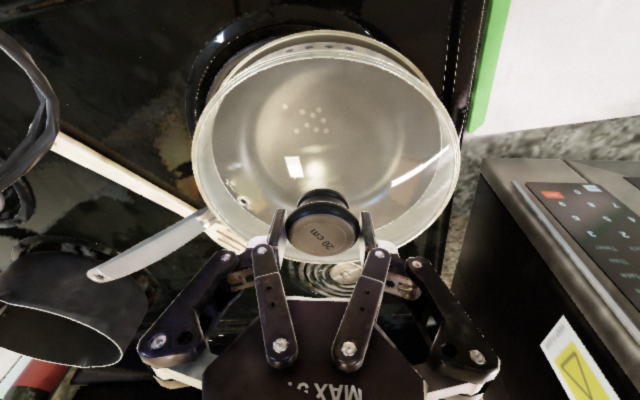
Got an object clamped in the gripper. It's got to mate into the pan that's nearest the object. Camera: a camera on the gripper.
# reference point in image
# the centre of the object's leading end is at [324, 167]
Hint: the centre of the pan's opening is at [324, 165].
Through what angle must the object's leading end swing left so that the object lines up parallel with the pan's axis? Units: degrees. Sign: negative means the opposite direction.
0

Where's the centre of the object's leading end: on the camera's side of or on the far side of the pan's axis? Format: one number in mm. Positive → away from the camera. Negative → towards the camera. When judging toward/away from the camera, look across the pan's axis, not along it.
-3.5

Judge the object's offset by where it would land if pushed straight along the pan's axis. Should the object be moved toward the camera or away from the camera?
away from the camera

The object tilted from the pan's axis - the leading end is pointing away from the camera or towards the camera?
towards

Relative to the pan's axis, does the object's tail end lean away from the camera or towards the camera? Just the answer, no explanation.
away
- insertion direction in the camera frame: [0.03, -0.64, 0.77]
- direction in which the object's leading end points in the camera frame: [0.04, -0.68, 0.73]
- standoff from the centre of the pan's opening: 8.6 mm
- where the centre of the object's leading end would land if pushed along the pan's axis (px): [324, 162]
